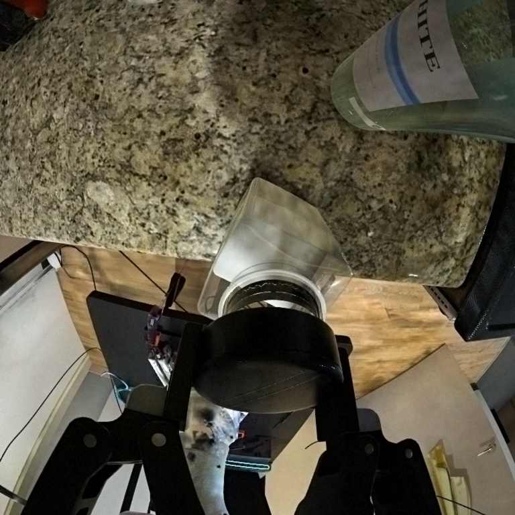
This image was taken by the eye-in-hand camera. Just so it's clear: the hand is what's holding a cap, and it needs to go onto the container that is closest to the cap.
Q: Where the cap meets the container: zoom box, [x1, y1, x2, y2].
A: [130, 200, 370, 440]
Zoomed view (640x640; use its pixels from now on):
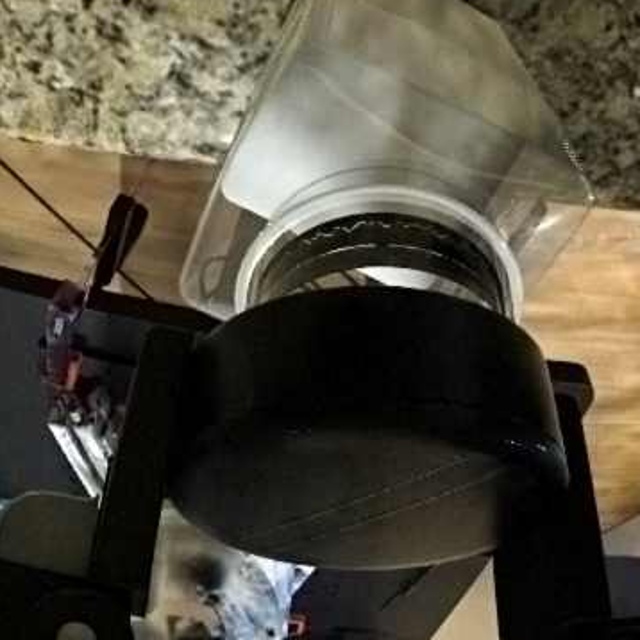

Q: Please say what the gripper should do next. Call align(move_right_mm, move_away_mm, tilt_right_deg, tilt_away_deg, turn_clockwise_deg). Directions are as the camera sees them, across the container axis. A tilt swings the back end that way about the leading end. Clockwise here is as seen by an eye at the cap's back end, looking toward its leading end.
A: align(2.1, 7.5, -1, -11, 0)
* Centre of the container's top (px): (379, 371)
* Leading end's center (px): (366, 399)
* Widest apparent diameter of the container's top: 279 px
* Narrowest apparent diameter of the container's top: 194 px
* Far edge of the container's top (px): (378, 455)
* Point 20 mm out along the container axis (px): (380, 463)
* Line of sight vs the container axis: 45.8°
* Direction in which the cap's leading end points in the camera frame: [0.02, -0.61, 0.79]
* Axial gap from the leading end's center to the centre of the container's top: 13 mm
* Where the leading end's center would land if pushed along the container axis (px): (367, 340)
